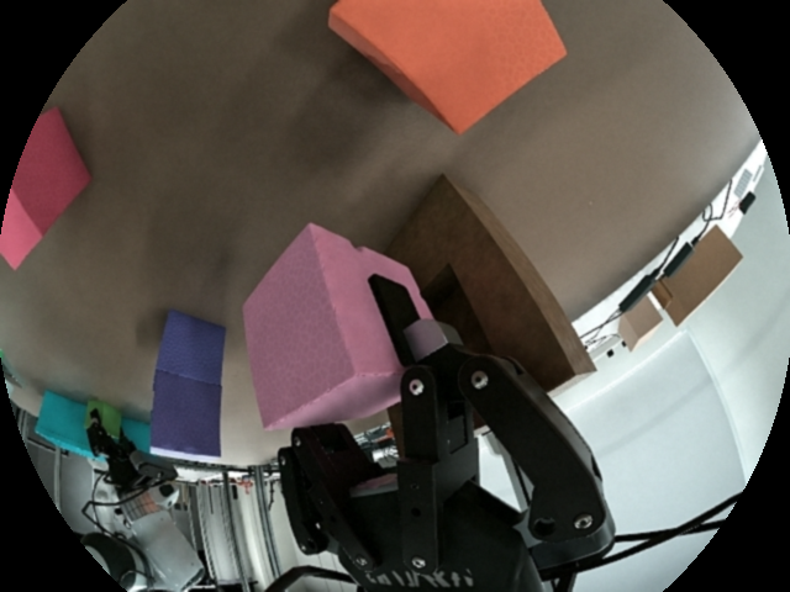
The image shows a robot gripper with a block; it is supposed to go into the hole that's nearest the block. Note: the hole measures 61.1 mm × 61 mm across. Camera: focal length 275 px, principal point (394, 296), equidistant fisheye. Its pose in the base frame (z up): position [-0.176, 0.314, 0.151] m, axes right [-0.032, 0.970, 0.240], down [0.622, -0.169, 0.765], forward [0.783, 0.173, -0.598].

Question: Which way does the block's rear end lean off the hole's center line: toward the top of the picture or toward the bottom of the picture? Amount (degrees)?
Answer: 1° down
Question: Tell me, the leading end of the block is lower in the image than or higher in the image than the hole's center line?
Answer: lower
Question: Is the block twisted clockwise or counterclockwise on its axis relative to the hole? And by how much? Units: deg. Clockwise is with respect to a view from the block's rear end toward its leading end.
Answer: 1° clockwise
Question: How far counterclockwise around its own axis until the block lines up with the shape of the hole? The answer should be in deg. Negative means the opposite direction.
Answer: 1
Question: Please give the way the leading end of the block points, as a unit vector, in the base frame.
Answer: [0.72, 0.67, -0.20]
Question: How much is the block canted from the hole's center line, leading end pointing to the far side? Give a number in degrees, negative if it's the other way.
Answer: 19
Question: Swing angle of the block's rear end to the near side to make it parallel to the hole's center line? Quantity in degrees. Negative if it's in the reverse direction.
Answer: -19
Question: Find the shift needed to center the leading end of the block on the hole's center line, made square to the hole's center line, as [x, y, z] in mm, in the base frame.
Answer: [-10.4, 6.3, 3.1]
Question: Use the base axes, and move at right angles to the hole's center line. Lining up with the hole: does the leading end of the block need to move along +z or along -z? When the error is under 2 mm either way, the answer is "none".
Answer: +z
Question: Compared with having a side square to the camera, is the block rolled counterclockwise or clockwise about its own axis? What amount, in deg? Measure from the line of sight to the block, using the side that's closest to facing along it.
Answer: 32° counterclockwise
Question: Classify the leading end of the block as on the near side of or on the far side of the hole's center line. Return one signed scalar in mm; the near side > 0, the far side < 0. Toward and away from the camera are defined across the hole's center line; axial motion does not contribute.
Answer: -11.8
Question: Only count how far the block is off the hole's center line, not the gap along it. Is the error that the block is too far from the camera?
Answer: Yes
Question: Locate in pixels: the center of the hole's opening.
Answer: (433, 340)
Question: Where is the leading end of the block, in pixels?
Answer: (387, 344)
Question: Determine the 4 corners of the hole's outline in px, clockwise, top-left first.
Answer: (449, 261), (498, 362), (415, 414), (390, 325)
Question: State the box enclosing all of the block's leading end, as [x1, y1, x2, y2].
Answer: [336, 266, 460, 416]
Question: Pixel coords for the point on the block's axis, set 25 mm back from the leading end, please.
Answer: (354, 341)
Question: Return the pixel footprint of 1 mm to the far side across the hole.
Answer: 1.3
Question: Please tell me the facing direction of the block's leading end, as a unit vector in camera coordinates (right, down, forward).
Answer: [0.58, 0.18, 0.79]
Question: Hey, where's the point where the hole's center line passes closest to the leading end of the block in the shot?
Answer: (402, 337)
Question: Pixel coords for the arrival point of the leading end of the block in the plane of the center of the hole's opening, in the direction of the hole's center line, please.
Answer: (418, 347)
